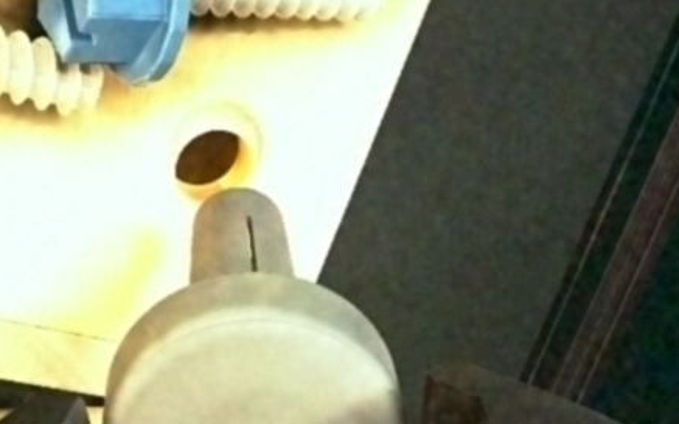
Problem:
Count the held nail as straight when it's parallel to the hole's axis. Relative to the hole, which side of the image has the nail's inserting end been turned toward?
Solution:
Right

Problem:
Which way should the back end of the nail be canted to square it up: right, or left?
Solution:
It should be canted right.

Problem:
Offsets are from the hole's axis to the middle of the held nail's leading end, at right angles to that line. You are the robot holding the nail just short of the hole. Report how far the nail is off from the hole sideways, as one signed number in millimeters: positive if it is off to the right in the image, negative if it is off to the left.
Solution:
-6 mm

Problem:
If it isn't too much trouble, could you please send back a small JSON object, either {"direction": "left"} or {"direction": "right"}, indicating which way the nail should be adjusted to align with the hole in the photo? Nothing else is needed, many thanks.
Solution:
{"direction": "right"}

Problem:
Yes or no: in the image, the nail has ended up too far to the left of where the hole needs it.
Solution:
Yes

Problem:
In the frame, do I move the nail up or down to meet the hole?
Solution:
down
